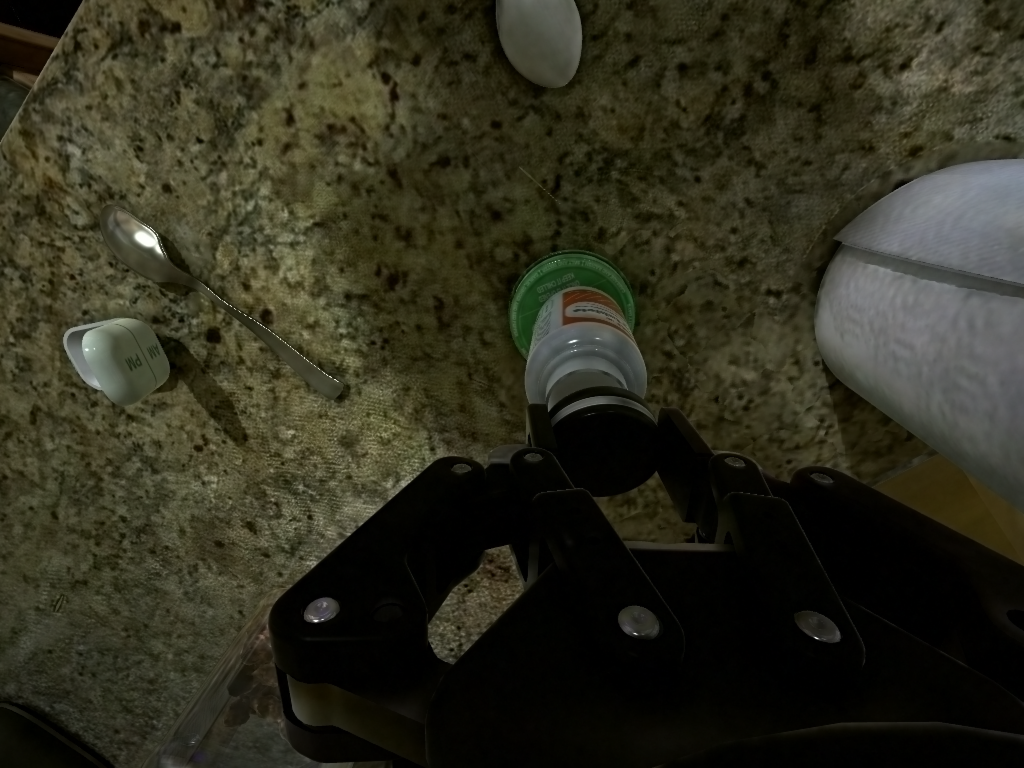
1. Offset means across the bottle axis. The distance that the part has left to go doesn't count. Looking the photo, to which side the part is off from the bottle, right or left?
Right
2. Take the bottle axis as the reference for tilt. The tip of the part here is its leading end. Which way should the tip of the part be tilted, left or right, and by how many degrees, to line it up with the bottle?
Right, 2 degrees
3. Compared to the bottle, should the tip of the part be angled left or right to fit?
Right.
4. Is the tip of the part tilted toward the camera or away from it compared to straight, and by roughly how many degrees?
Toward the camera, 14°
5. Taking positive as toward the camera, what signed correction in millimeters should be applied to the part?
+4.9 mm
